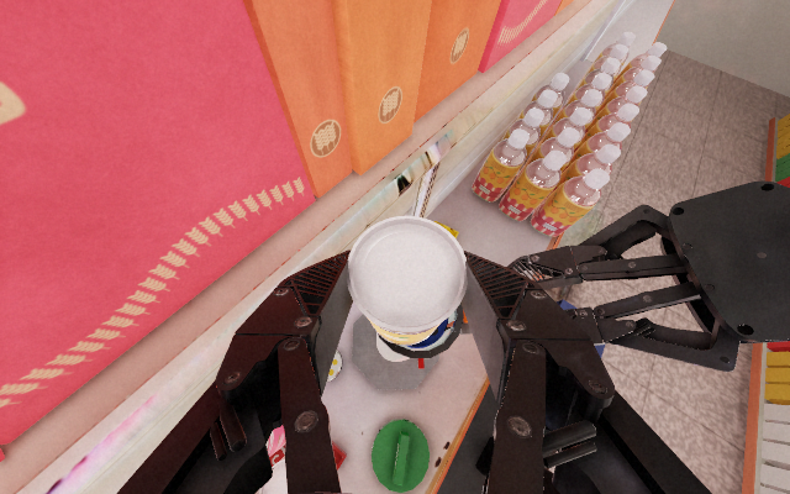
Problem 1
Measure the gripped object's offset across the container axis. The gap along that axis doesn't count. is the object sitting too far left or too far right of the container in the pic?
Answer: too far left

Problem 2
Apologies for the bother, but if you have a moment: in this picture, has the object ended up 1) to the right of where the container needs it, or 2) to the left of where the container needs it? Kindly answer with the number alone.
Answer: 2

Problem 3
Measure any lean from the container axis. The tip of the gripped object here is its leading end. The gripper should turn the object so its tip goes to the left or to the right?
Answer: So the tip goes to the left.
